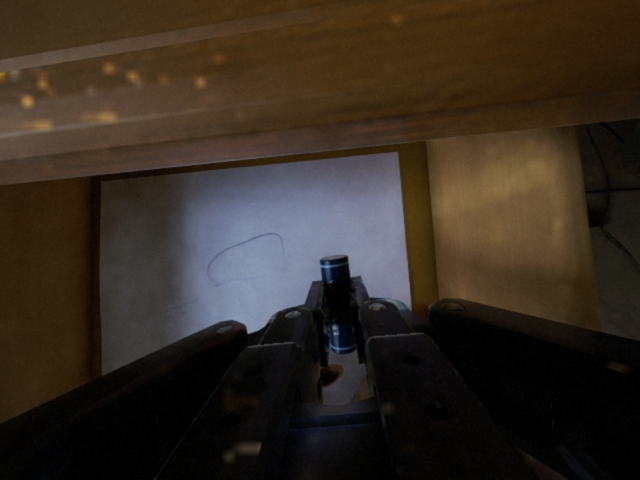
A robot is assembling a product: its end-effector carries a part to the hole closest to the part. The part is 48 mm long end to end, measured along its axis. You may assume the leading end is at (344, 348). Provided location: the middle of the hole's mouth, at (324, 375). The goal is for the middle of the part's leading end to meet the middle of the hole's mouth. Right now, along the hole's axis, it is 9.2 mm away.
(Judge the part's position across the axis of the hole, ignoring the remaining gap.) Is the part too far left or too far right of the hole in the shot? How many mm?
Right, 14 mm

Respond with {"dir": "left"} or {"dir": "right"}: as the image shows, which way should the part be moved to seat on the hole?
{"dir": "left"}

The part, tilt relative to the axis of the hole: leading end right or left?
left

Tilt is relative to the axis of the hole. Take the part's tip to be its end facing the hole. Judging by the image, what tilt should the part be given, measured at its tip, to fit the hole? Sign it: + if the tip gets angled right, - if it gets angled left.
11°

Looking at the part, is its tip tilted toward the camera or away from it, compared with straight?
away
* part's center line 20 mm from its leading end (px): (339, 310)
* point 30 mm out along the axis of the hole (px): (305, 318)
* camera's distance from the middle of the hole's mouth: 13.1 cm
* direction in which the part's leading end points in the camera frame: [0.13, 0.99, 0.08]
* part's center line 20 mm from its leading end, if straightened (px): (330, 310)
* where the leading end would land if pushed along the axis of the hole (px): (350, 365)
